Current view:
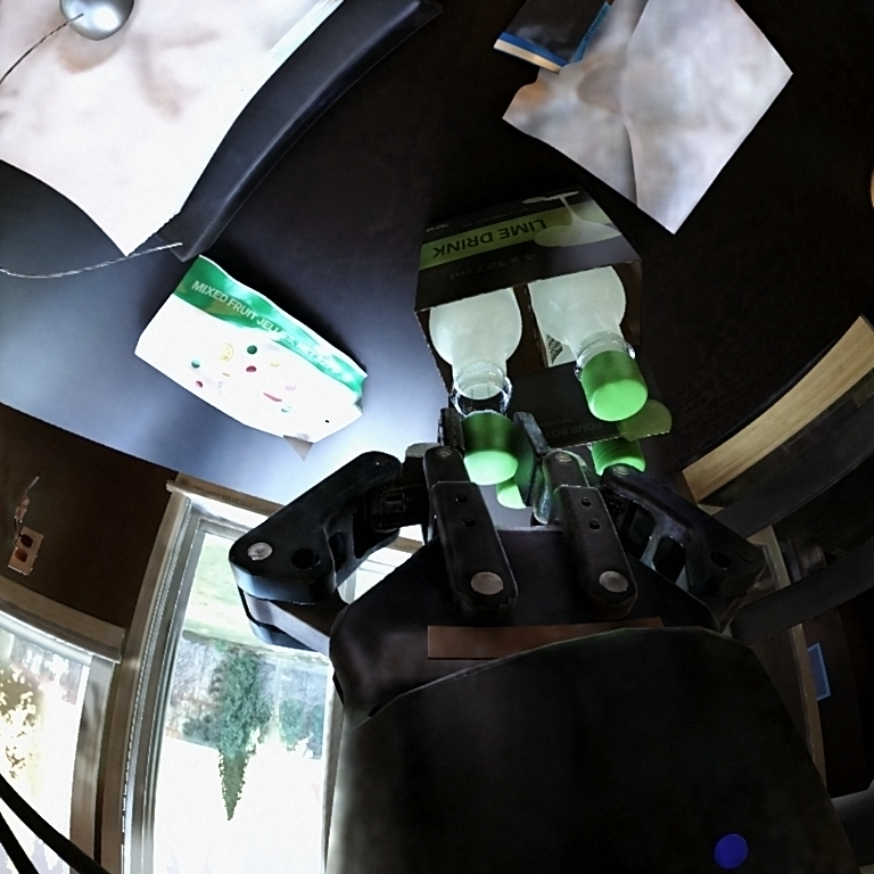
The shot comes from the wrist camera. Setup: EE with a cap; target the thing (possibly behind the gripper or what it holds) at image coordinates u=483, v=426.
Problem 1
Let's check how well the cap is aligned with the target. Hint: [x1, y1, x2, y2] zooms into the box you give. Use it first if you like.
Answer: [430, 370, 550, 490]
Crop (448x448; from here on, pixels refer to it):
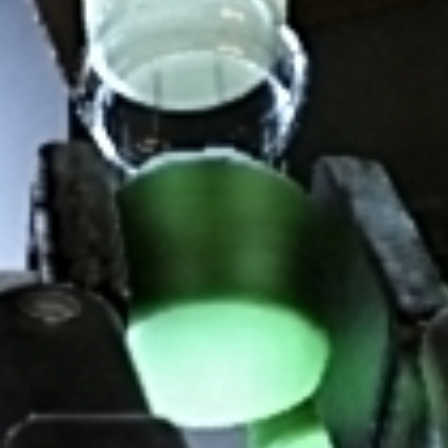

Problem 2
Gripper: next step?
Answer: Move the cap 2.5 mm away from the viewer. Then slide it straight on.

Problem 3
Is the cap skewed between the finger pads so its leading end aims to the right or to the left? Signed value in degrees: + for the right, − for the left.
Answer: 0
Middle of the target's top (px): (201, 208)
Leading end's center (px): (204, 231)
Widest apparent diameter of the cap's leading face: 237 px
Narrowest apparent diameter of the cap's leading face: 146 px
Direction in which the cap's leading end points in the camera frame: [0.01, -0.79, 0.62]
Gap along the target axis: 5.4 mm
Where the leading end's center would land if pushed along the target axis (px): (201, 193)
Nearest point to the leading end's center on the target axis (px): (204, 245)
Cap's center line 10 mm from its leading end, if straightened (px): (210, 304)
